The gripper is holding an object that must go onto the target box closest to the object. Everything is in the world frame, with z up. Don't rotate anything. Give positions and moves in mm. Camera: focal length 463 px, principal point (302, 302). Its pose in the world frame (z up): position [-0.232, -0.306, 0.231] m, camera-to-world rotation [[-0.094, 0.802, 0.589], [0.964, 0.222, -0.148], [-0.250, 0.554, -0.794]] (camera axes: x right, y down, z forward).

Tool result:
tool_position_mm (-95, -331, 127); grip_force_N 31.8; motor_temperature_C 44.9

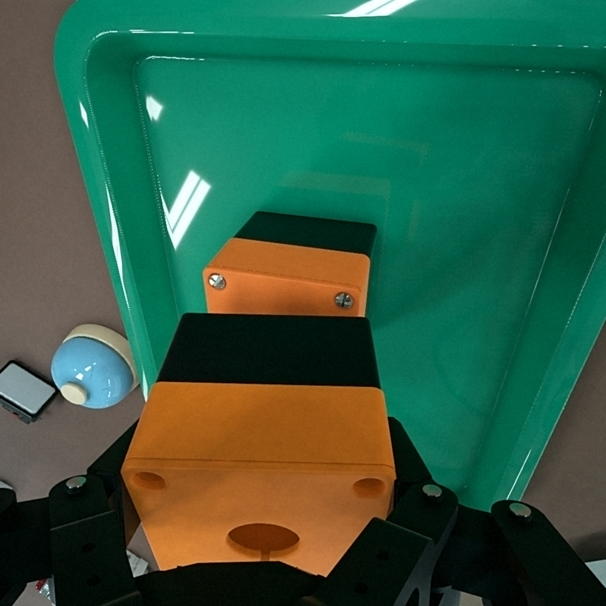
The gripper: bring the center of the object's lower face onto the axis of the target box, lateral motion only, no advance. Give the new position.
(-90, -338, 127)
